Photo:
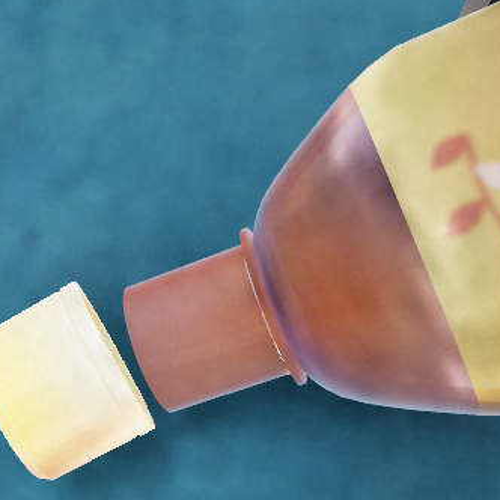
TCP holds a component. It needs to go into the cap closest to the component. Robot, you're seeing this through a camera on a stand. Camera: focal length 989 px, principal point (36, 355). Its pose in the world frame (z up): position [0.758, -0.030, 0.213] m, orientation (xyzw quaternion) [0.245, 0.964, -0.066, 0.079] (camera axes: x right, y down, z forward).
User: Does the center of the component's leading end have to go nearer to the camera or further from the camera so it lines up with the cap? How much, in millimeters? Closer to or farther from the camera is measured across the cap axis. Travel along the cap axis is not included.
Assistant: Unclear from this view: probably between 24 mm nearer and 1 mm further. A closer look or another angle would help.
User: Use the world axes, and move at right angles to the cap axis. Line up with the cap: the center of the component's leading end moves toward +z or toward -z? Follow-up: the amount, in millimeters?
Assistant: +z, 3 mm
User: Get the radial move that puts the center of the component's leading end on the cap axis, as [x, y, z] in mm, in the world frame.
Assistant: [0.0, -2.1, 2.8]
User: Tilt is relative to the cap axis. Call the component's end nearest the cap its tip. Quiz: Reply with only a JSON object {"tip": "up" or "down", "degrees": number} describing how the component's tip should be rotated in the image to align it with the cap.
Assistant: {"tip": "down", "degrees": 8}
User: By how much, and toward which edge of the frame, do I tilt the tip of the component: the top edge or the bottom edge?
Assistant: 8° toward the bottom edge
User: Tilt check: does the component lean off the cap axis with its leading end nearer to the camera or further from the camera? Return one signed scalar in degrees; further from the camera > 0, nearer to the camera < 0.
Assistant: 12
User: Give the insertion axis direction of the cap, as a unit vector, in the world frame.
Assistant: [1.00, 0.00, 0.00]
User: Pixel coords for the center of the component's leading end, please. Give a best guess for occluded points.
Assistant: (149, 349)
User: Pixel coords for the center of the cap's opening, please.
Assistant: (114, 354)
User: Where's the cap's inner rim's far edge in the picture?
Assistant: (117, 353)
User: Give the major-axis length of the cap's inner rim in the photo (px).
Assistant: 140 px
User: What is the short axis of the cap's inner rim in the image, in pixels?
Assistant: 7 px
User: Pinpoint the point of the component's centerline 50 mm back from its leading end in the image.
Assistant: (417, 250)
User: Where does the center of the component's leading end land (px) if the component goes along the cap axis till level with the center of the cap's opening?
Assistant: (121, 365)
